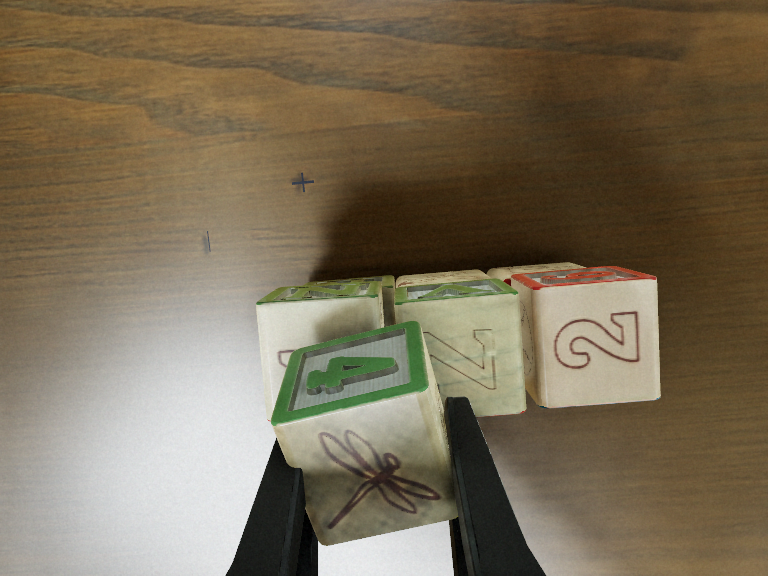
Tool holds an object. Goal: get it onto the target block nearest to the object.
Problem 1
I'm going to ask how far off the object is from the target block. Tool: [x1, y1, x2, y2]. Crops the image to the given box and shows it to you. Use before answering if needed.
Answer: [220, 180, 580, 540]
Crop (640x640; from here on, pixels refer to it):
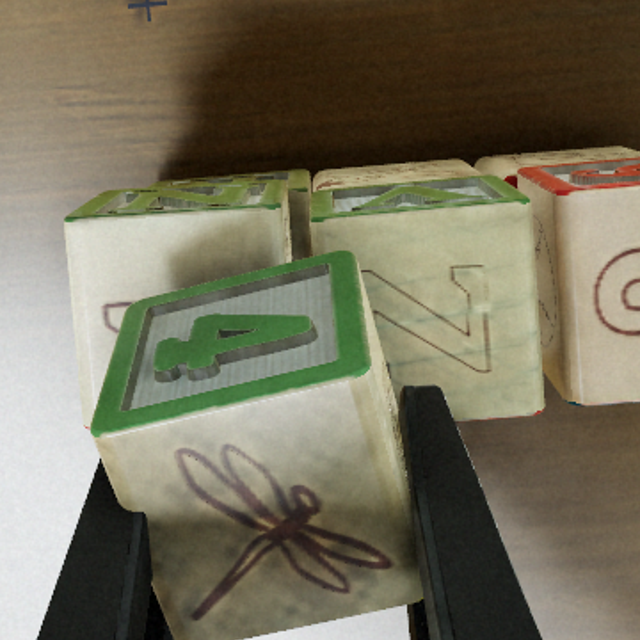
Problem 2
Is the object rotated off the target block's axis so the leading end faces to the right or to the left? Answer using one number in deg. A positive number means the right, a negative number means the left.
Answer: -5
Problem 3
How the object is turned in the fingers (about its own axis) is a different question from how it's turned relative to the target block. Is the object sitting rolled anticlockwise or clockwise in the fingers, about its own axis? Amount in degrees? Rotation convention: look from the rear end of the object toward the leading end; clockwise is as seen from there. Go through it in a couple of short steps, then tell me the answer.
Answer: Across its leading end, its midline runs from x=163, y=398 to x=379, y=346
Square in the fingers, that would run from x=158, y=378 to x=382, y=367
So it's rolled about 12° anticlockwise
=> 12° anticlockwise
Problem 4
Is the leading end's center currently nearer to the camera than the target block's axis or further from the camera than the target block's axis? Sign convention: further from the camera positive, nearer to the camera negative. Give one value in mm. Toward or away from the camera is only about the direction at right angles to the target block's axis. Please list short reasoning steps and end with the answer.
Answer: Leading end at x=270, y=372, target block at x=178, y=320
Gap along the axis ≈ 5.5 mm
Pushed straight on, it lands at x=272, y=360
Its miss has a component of 11.1 px further from the camera
Scale that way ≈ 7.14 px/mm
Offset = 11.1 / 7.14 = 1.6 mm
=> 1.6
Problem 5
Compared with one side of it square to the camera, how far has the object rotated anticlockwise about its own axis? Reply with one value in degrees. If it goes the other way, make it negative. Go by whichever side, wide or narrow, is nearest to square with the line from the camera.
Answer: 17
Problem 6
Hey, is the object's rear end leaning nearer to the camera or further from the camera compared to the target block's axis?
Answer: Further
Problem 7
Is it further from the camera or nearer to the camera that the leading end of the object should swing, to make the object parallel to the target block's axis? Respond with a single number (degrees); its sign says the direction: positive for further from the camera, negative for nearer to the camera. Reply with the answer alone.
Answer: 13
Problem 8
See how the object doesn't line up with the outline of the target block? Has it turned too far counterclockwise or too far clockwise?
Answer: counterclockwise
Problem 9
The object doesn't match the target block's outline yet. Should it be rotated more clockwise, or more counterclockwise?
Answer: It should be rotated more clockwise.
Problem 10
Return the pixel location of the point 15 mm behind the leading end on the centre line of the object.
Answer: x=268, y=439
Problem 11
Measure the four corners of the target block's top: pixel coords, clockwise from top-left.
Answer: x=62, y=217, x=277, y=203, x=292, y=422, x=83, y=434
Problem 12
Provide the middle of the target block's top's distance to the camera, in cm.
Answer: 14.6 cm
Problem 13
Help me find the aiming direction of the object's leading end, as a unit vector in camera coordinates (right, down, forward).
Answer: [0.00, -0.37, 0.93]
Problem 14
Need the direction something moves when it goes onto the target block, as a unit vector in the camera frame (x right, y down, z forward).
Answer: [0.02, -0.13, 0.99]
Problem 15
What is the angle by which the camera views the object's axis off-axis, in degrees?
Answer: 31
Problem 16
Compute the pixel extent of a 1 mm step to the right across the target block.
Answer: 7.4
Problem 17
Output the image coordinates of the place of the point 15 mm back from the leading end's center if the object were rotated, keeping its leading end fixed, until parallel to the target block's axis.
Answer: x=265, y=410
